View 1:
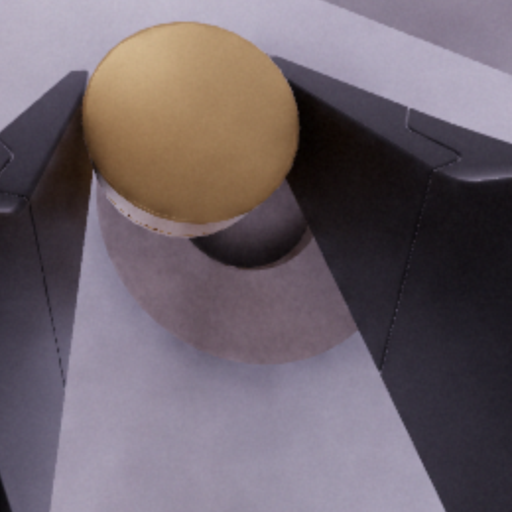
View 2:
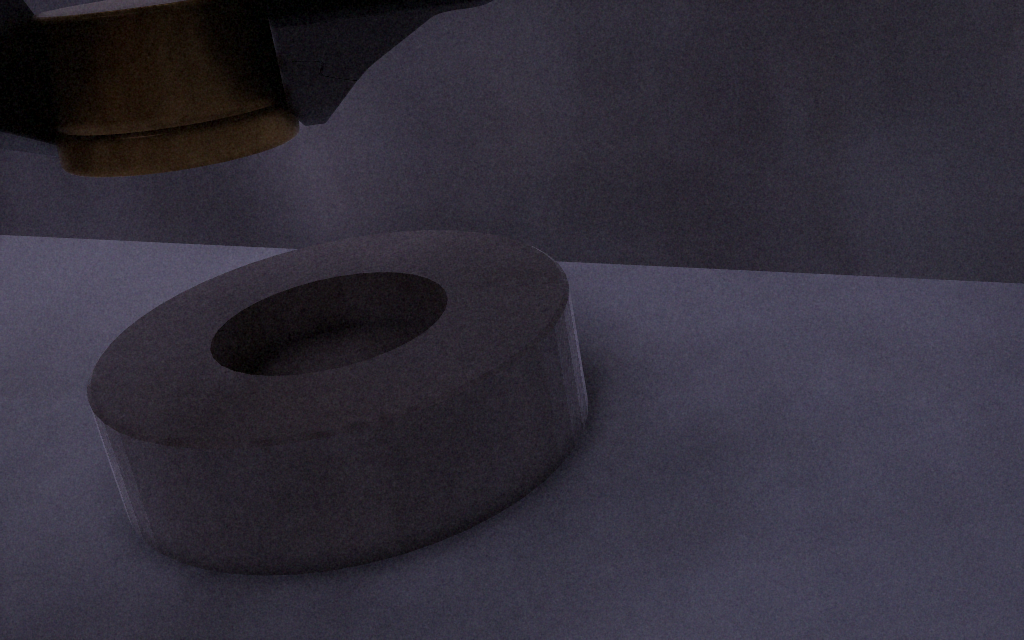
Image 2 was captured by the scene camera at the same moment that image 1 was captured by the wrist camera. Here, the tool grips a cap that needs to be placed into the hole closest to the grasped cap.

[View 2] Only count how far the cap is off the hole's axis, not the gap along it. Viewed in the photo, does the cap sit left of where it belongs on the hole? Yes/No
Yes
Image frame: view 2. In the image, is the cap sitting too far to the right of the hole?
No
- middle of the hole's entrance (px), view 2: x=329, y=320
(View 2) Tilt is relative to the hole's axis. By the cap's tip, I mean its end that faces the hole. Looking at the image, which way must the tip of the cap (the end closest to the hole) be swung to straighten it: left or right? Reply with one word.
right
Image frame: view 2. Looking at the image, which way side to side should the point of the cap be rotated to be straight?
Right
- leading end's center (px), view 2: x=183, y=150
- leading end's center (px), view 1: x=178, y=146
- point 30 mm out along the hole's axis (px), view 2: x=286, y=146
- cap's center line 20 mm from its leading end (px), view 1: x=186, y=116
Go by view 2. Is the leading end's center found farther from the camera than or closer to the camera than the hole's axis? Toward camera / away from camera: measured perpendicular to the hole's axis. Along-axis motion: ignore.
farther
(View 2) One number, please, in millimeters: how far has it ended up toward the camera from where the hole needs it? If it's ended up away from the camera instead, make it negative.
-11 mm
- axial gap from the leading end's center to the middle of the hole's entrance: 0.030 m
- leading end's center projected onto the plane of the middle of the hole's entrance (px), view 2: x=231, y=319
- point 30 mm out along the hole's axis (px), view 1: x=267, y=177
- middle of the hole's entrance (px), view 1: x=244, y=189
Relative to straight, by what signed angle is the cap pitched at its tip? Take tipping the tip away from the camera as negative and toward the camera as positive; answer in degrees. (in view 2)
+4°
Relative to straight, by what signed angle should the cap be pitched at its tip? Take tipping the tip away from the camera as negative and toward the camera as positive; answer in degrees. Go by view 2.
-4°
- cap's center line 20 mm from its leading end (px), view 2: x=157, y=24
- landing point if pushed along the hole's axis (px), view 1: x=174, y=164
